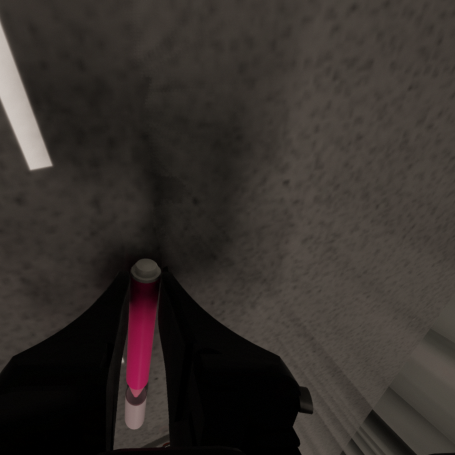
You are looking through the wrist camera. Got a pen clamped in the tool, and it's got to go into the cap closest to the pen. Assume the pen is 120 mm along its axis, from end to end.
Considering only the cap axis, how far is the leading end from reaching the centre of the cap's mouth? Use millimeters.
1.3 mm

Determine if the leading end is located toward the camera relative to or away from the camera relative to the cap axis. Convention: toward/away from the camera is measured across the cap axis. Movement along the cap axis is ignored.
toward

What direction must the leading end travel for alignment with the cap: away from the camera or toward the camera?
away

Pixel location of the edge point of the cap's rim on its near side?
(135, 404)

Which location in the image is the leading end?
(135, 395)

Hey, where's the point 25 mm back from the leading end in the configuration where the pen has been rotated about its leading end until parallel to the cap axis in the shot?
(137, 375)

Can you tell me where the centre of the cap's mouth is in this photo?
(136, 393)

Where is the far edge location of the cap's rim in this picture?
(136, 382)

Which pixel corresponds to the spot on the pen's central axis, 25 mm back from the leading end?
(137, 375)

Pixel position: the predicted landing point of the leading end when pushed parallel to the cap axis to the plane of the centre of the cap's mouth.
(135, 396)

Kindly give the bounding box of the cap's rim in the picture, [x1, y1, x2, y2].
[126, 382, 145, 404]
